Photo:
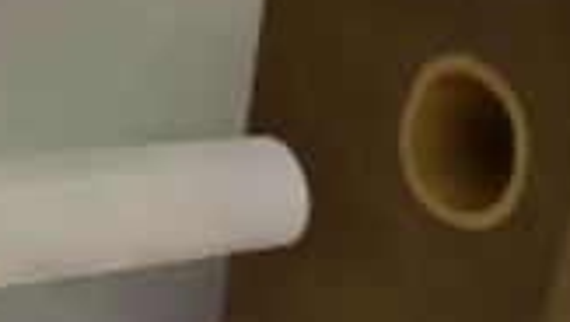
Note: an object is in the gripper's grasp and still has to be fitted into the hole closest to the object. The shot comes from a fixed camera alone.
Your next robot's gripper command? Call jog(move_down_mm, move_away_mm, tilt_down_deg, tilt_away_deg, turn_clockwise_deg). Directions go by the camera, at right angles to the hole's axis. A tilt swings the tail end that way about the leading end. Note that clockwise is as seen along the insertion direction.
jog(-2.0, -2.9, 0, 0, 0)
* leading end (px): [274, 190]
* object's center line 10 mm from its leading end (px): [150, 204]
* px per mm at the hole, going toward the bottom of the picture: 12.7
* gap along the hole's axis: 17 mm
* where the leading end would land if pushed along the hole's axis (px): [439, 172]
